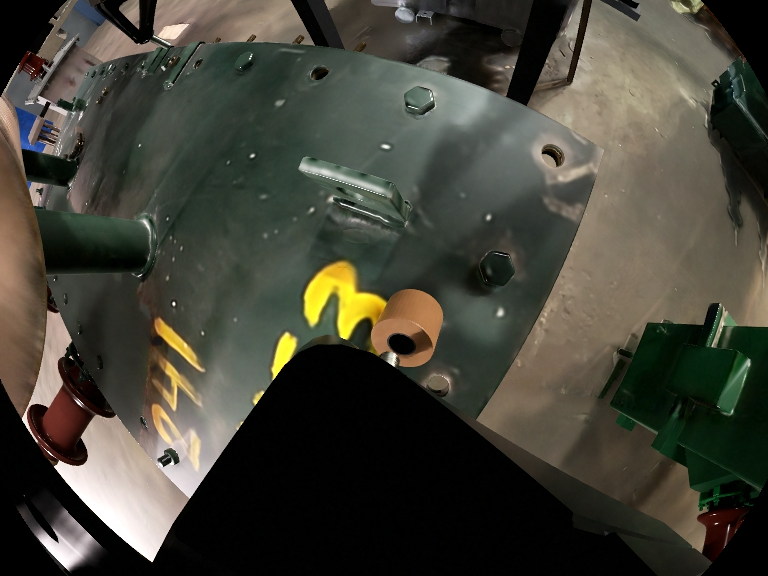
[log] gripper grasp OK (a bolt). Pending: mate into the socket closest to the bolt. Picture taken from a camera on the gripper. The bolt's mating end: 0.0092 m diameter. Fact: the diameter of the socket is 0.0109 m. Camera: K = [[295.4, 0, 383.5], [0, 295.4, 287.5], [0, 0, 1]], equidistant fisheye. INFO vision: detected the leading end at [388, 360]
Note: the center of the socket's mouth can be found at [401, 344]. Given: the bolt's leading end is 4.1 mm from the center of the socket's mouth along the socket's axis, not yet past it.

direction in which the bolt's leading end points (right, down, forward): [0.11, -0.27, 0.96]

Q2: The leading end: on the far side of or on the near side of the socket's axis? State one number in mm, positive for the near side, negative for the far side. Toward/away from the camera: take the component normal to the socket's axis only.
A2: -7.6
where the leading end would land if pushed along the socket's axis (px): [391, 353]

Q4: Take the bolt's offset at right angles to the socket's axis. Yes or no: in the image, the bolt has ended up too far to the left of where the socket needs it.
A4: Yes

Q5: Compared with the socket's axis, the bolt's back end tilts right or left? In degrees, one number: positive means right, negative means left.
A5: 7

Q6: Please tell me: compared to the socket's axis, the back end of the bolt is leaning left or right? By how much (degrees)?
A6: 7° right
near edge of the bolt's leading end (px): [392, 351]

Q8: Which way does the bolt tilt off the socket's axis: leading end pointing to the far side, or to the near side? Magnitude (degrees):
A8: 20° to the far side

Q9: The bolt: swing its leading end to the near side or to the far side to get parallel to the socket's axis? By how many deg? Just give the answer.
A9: 20° to the near side
